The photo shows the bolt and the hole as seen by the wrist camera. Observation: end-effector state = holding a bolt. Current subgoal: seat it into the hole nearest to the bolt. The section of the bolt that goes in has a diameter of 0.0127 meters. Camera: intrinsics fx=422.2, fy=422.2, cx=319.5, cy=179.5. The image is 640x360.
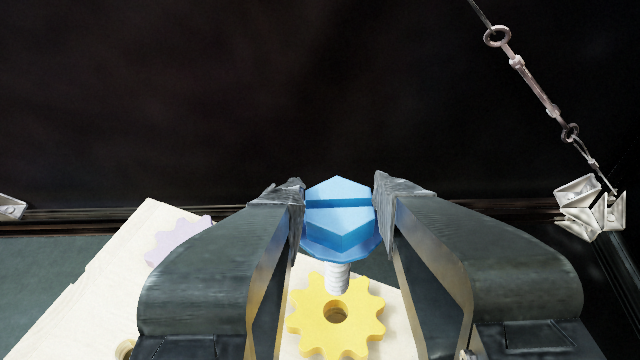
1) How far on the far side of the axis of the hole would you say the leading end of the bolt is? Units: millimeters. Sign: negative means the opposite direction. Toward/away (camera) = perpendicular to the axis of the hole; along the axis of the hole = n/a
-4

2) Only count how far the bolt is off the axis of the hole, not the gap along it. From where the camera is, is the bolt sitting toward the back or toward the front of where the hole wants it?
front

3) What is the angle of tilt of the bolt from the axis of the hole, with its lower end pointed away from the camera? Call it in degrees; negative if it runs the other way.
-1

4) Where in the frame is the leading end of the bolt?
(337, 284)

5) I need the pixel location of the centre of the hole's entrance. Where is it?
(335, 311)

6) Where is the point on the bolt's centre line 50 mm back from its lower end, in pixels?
(338, 218)

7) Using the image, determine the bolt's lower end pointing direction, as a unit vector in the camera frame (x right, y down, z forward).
[0.02, 0.67, 0.74]

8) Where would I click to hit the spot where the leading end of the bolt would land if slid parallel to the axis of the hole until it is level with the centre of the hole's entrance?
(335, 318)

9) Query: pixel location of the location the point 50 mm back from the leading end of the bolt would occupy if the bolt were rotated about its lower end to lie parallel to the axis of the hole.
(340, 219)
